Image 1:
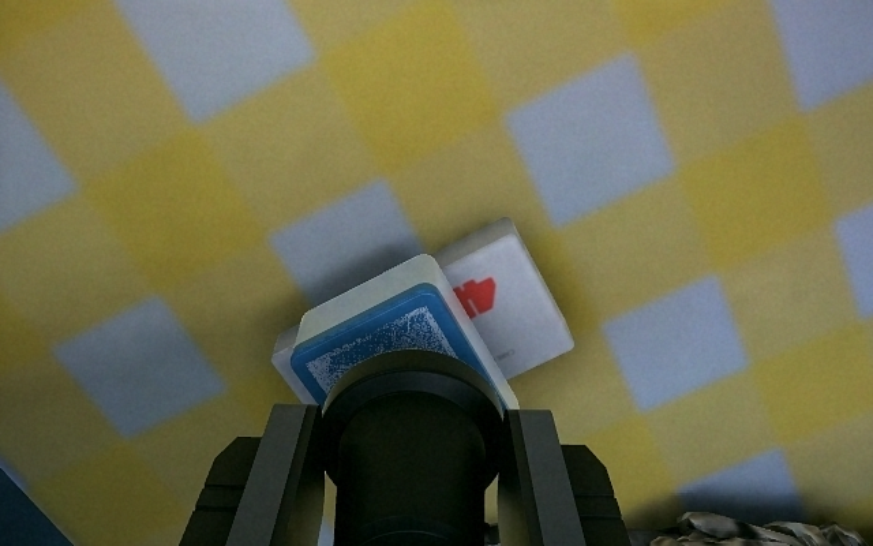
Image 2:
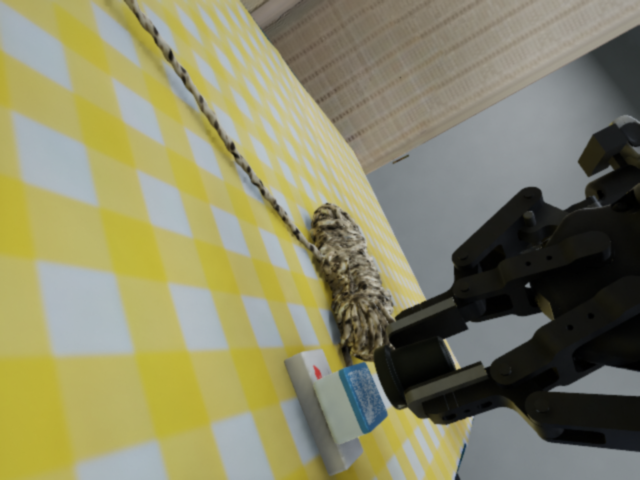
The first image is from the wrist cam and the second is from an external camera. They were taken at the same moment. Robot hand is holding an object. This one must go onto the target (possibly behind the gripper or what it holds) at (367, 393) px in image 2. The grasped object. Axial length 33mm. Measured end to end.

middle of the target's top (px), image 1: (413, 408)
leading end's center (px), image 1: (412, 422)
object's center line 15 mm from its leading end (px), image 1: (410, 483)
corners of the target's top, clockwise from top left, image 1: (281, 359), (432, 283), (535, 455), (397, 516)
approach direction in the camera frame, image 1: [-0.03, -0.41, 0.91]
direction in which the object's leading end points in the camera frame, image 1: [-0.01, -0.45, 0.89]
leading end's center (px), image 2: (386, 379)
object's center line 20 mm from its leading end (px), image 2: (423, 364)
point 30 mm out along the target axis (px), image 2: (421, 370)
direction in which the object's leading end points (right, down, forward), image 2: [-0.88, 0.42, 0.23]
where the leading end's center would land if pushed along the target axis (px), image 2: (362, 389)
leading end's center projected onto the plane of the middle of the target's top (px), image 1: (412, 380)

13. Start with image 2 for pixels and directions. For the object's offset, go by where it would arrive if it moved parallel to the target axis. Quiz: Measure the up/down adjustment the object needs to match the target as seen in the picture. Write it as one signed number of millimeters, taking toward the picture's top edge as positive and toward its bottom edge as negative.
-3 mm

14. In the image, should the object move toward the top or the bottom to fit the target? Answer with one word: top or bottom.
bottom

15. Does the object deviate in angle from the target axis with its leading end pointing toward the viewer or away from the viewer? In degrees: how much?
toward, 1°

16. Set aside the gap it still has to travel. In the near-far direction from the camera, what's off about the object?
It's too near the camera.

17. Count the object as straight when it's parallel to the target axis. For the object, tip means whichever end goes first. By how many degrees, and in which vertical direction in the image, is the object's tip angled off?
2° up
